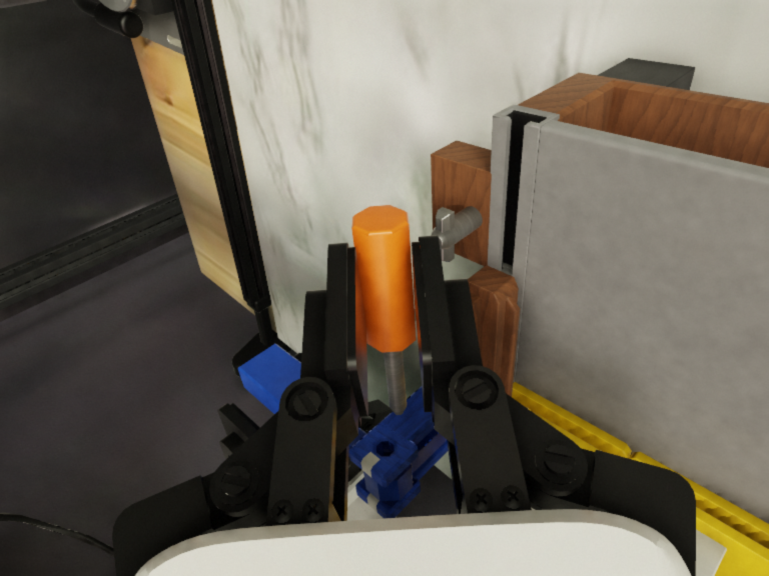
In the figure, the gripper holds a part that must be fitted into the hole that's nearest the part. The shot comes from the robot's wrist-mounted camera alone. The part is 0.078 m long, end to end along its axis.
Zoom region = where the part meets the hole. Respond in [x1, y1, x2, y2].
[320, 340, 470, 490]
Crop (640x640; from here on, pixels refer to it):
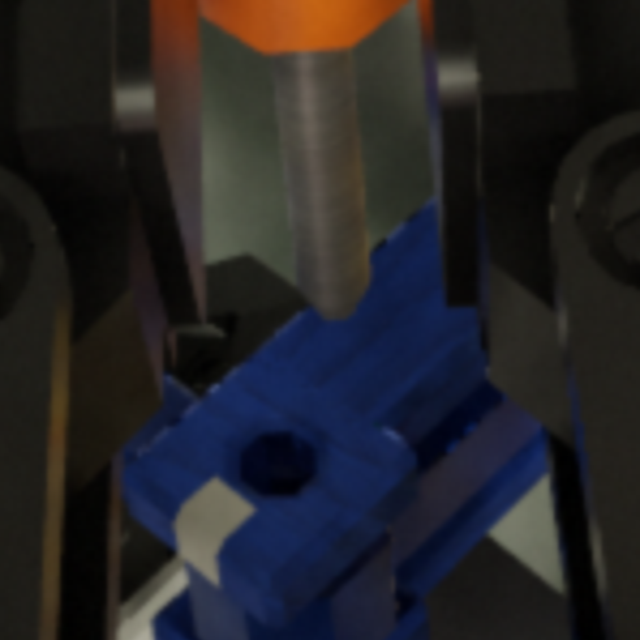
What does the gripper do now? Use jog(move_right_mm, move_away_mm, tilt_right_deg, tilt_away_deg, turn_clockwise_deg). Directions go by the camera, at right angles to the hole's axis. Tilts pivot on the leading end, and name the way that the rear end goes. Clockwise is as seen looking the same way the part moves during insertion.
jog(-6.2, -1.4, 1, -1, 0)
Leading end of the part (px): [336, 309]
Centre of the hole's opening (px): [276, 455]
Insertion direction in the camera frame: [0.07, 0.79, 0.61]
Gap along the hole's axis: 16.5 mm
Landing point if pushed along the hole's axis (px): [347, 434]
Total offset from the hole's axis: 6.3 mm
